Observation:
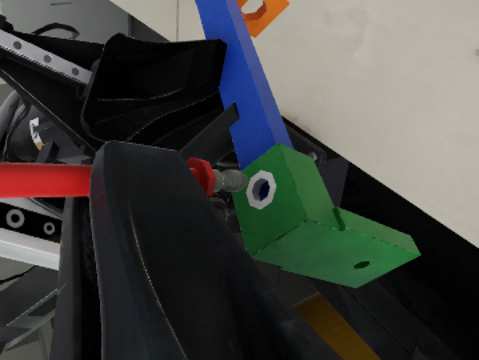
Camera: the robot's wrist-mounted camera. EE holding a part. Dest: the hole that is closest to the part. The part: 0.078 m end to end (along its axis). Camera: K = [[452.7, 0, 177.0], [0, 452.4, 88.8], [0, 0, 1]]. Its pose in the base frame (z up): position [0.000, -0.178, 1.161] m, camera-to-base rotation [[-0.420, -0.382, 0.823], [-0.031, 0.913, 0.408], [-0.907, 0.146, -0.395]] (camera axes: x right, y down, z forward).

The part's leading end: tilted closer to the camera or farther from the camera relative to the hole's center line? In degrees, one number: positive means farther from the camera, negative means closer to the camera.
11
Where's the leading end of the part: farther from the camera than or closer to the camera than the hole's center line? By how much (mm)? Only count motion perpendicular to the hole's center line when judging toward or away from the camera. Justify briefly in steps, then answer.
Leading end at (244, 180), hole at (261, 189)
Gap along the axis ≈ 7.2 mm
Pushed straight in, it lands at (261, 187)
Its miss has a component of 0.4 px farther from the camera
Scale that way ≈ 2.49 px/mm
Offset = 0.4 / 2.49 = 0.2 mm
Answer: Farther, 0.2 mm
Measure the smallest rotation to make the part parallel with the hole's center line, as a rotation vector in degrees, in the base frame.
[9, 12, 7]
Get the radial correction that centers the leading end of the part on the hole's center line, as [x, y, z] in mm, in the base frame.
[-0.3, 0.5, 0.3]
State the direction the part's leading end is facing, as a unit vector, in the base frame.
[0.20, 0.38, -0.90]
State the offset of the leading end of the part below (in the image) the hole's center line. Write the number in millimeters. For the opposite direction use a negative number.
-0.6
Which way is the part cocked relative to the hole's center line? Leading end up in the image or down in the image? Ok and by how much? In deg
Up, 13 degrees
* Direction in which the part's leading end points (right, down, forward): [0.72, 0.14, 0.68]
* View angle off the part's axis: 38 degrees
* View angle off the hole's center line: 45 degrees
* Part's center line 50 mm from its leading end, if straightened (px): (92, 123)
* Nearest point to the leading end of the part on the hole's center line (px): (243, 183)
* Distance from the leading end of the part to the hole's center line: 0.7 mm
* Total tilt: 16 degrees
